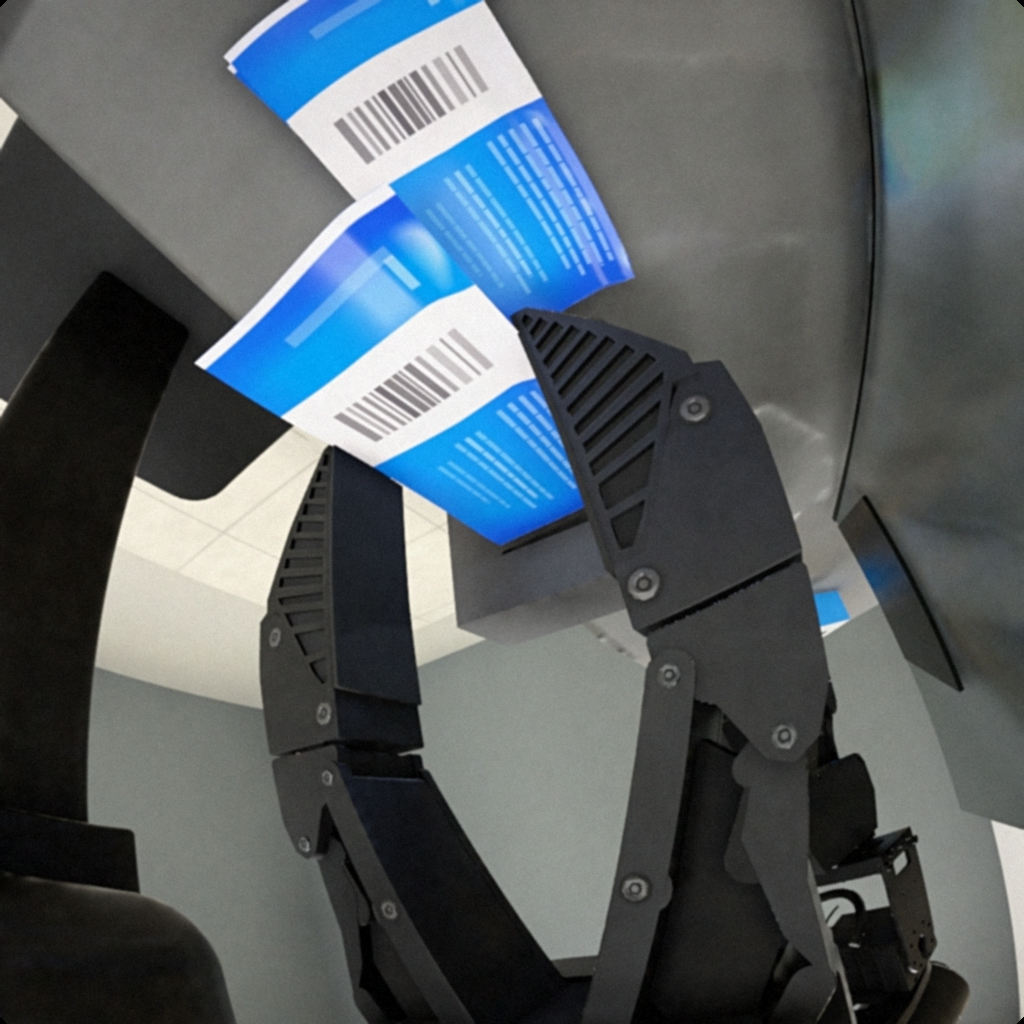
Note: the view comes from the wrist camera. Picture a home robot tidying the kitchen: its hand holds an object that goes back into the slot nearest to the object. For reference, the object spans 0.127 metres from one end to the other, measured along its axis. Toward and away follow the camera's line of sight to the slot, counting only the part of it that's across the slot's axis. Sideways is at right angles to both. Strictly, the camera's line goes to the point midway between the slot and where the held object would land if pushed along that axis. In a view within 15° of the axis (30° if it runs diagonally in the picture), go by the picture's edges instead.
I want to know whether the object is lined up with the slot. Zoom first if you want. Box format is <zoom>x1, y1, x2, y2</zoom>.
<zoom>150, 60, 740, 650</zoom>
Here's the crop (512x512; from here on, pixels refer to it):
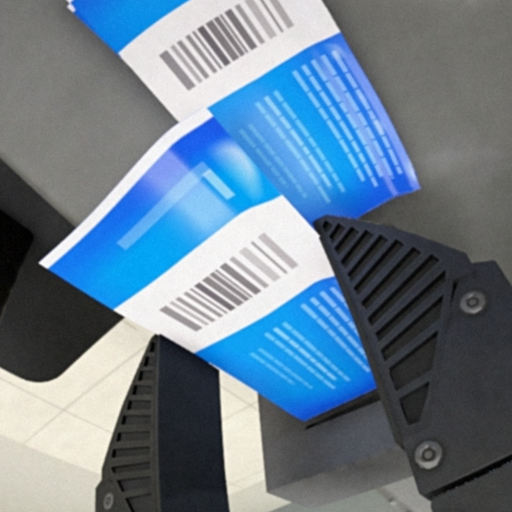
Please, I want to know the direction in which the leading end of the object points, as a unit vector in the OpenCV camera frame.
[0.51, 0.35, 0.79]
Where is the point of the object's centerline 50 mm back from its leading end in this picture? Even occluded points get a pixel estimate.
(296, 341)
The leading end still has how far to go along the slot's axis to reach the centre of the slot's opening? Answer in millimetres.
4.0 mm
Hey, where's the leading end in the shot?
(361, 395)
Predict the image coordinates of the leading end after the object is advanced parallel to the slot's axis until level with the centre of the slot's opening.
(365, 398)
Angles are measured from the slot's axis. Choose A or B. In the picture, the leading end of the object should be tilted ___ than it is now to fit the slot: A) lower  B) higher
A
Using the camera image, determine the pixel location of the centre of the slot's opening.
(363, 402)
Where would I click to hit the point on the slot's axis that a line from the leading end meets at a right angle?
(359, 398)
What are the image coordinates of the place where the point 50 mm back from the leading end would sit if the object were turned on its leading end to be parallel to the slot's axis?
(299, 333)
